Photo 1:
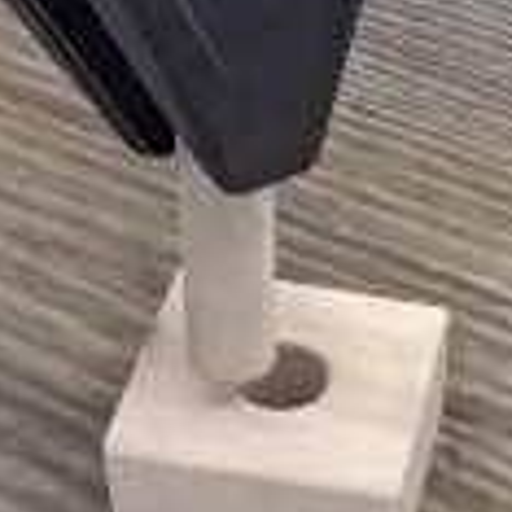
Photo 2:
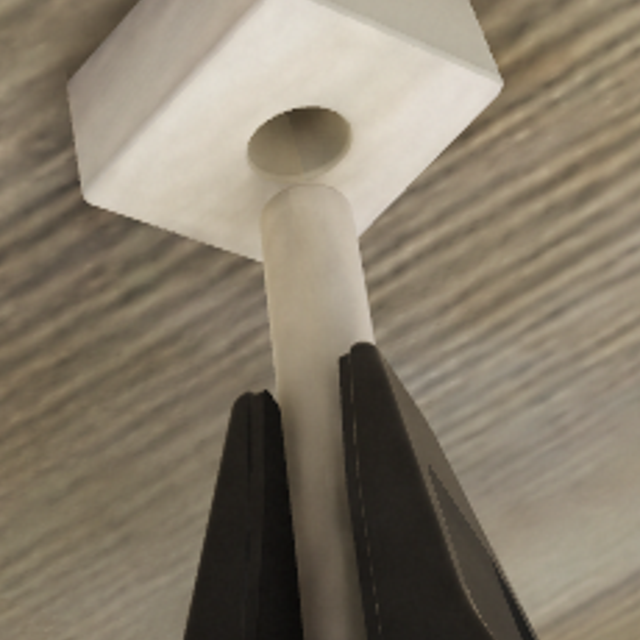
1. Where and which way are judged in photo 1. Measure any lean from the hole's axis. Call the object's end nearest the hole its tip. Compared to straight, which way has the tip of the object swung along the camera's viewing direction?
Toward the camera

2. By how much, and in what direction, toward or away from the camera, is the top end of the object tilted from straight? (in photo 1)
7° away from the camera

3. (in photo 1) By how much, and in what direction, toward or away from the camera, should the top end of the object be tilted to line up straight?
7° toward the camera

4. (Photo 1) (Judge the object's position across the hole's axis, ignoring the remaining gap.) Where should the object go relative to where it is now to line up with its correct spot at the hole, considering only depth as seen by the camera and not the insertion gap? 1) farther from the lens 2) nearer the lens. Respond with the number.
1

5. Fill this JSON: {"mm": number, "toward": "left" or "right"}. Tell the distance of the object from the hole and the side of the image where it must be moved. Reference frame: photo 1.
{"mm": 5, "toward": "right"}
